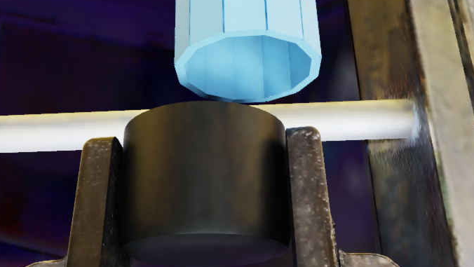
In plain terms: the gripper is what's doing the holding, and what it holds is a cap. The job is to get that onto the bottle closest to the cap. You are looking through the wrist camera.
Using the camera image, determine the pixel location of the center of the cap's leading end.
(204, 135)

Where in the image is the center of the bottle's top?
(247, 71)

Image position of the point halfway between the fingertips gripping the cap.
(201, 148)

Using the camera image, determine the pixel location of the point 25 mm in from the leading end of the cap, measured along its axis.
(205, 243)

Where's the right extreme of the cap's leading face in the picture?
(285, 133)

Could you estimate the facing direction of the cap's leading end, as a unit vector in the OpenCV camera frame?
[-0.01, -0.92, 0.40]

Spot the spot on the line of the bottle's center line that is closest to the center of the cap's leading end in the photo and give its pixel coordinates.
(249, 110)

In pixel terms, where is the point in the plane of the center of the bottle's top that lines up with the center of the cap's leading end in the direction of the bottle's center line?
(204, 99)

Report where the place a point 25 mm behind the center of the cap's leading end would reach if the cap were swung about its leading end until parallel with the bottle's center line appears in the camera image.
(205, 242)

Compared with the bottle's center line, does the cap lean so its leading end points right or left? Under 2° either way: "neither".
neither

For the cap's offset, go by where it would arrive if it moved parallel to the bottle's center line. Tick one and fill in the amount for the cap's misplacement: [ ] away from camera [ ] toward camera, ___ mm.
Away from camera, 13.2 mm

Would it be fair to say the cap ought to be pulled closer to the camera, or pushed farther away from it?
pulled

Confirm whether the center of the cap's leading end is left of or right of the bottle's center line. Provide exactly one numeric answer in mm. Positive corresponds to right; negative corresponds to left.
-10.0

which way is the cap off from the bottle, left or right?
left
